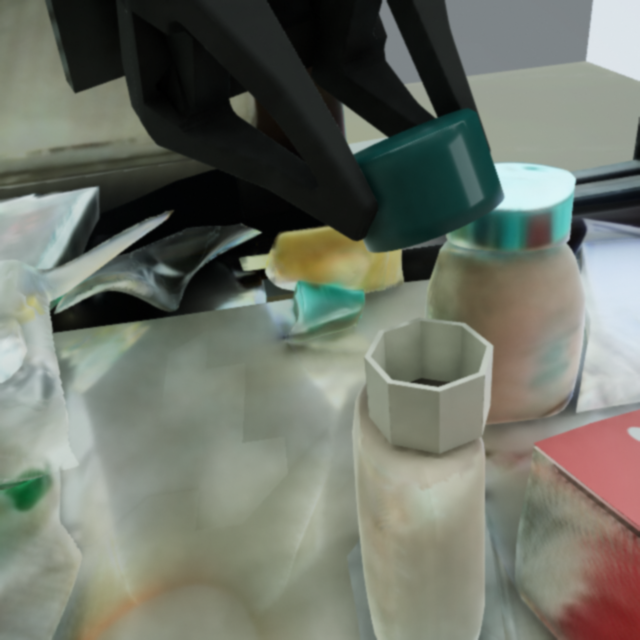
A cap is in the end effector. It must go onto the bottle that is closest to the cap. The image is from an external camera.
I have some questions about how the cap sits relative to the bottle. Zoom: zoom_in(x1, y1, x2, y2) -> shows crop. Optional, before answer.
zoom_in(230, 60, 590, 420)
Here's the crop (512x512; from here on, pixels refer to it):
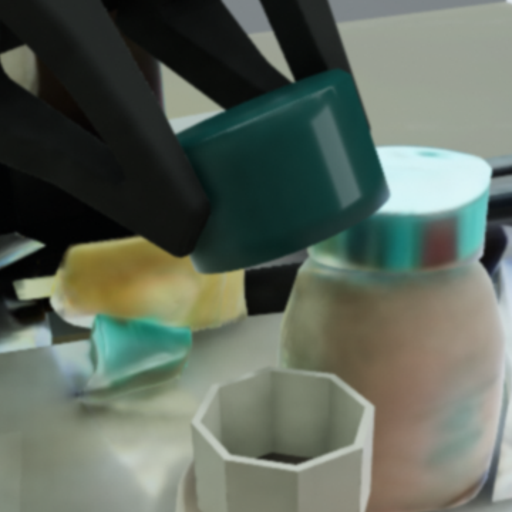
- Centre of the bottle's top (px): (282, 414)
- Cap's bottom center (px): (289, 230)
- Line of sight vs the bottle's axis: 55°
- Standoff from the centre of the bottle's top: 22.3 mm
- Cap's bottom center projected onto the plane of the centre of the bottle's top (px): (289, 340)
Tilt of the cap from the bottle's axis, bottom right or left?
Right
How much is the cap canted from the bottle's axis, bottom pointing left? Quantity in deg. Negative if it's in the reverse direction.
-20
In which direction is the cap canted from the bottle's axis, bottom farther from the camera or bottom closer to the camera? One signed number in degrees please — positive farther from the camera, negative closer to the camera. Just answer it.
-12
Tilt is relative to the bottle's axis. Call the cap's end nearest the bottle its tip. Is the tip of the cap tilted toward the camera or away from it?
toward
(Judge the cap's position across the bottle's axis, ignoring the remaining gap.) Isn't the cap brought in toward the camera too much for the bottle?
No
